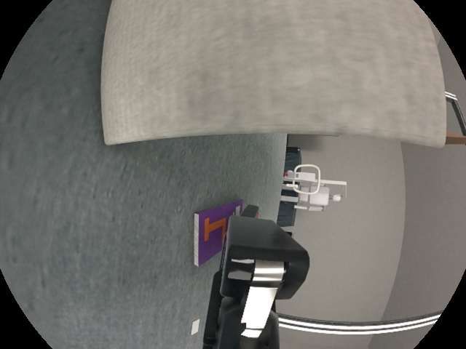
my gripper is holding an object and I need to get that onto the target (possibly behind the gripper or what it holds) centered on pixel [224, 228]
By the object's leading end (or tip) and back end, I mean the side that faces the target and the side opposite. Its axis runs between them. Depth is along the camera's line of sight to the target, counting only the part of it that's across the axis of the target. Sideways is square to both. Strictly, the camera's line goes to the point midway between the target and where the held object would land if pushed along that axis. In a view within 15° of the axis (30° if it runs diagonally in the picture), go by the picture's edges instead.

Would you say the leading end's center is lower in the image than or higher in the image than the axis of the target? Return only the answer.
lower
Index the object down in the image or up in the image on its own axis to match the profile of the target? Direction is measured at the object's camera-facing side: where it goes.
up
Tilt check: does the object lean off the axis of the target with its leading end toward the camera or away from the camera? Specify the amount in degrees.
toward, 13 deg
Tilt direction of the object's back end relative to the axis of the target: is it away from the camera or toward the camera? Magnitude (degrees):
away, 13 deg
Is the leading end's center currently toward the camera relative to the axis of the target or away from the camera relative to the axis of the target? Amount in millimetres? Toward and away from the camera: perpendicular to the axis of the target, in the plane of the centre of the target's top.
Hard to tell from this view: somewhere between 16.0 mm toward and 3.0 mm toward. A closer look or another angle would help.
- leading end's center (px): (234, 237)
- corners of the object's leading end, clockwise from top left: (247, 204), (240, 238), (216, 281), (223, 234)
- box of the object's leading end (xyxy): [216, 204, 247, 281]
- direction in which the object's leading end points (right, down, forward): [-0.95, -0.18, 0.24]
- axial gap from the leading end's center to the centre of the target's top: 18.6 mm
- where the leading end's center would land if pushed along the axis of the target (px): (221, 233)
